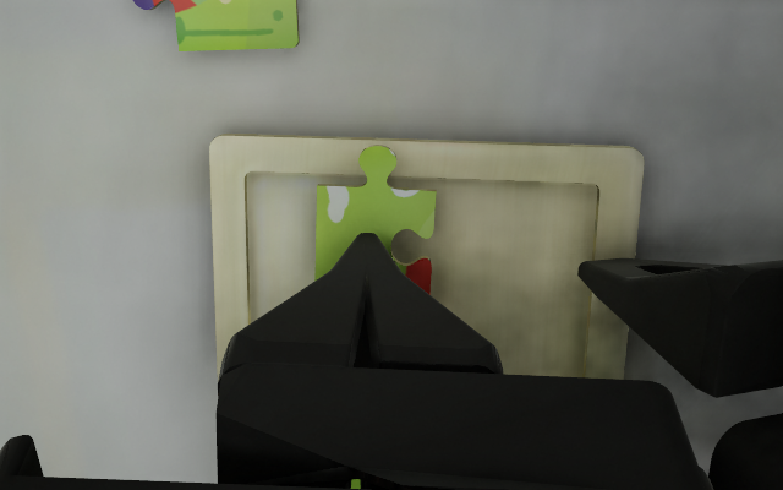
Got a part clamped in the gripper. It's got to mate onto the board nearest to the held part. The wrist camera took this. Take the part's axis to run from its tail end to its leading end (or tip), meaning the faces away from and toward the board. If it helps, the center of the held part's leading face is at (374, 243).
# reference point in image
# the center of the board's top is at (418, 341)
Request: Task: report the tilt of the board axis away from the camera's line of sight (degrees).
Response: 21 degrees
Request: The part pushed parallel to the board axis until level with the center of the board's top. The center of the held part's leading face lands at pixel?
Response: (375, 240)
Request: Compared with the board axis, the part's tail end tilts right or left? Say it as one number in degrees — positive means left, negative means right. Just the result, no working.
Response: -1
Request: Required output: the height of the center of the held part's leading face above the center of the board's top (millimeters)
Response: 2.8 mm
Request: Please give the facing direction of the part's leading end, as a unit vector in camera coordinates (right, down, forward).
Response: [0.01, -0.26, 0.97]
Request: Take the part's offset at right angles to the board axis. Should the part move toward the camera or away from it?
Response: away
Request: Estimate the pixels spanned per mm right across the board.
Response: 3.8
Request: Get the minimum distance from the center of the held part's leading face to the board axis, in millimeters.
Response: 29.1 mm
